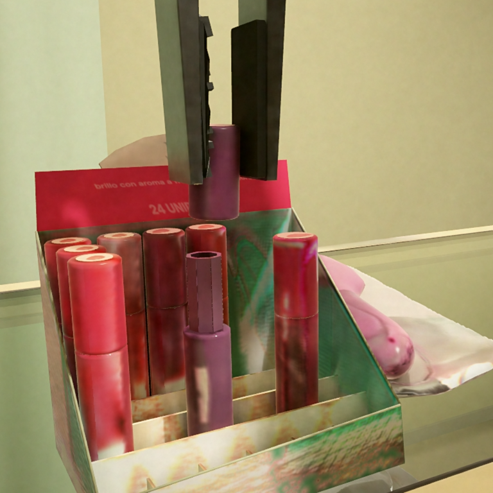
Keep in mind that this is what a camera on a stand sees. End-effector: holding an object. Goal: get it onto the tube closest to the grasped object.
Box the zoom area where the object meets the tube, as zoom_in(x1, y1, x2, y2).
zoom_in(110, 110, 320, 320)
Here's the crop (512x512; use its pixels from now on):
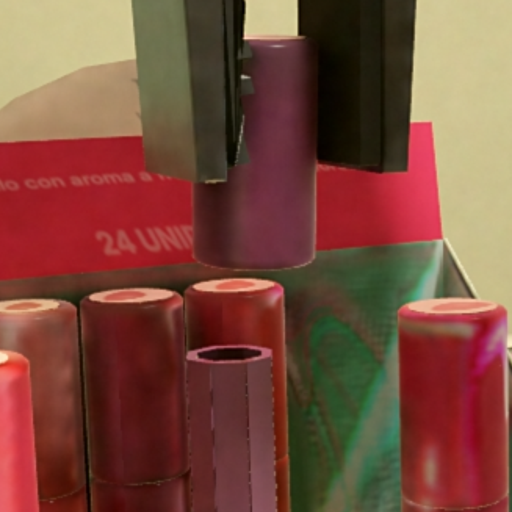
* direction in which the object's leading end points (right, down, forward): [-0.02, 0.97, 0.25]
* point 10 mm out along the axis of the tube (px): (226,284)
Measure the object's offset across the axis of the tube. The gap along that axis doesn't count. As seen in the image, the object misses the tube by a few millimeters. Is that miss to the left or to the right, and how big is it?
To the right, 3.9 mm
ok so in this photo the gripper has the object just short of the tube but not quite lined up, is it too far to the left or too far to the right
too far to the right
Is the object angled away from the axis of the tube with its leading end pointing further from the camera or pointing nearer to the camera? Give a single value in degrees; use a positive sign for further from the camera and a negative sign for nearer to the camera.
3.8
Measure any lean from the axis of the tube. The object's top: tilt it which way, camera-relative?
Away from the camera.
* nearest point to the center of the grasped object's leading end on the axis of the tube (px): (225,255)
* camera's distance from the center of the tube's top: 20.8 cm
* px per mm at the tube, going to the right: 7.0
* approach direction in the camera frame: [0.02, 0.98, 0.19]
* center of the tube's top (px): (229,353)
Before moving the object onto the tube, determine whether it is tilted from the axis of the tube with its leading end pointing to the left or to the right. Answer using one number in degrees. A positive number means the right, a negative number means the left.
-2.2
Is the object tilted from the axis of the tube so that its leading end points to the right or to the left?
left
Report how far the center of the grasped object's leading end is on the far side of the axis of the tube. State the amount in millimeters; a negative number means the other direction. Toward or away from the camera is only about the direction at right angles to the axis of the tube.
-4.7
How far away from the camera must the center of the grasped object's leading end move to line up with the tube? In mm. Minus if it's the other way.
4.7
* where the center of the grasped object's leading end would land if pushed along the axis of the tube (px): (257,359)
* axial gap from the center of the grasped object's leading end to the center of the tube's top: 14.2 mm
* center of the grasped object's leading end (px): (253,258)
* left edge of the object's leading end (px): (191,258)
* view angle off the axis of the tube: 78.5°
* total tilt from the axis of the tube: 4.4°
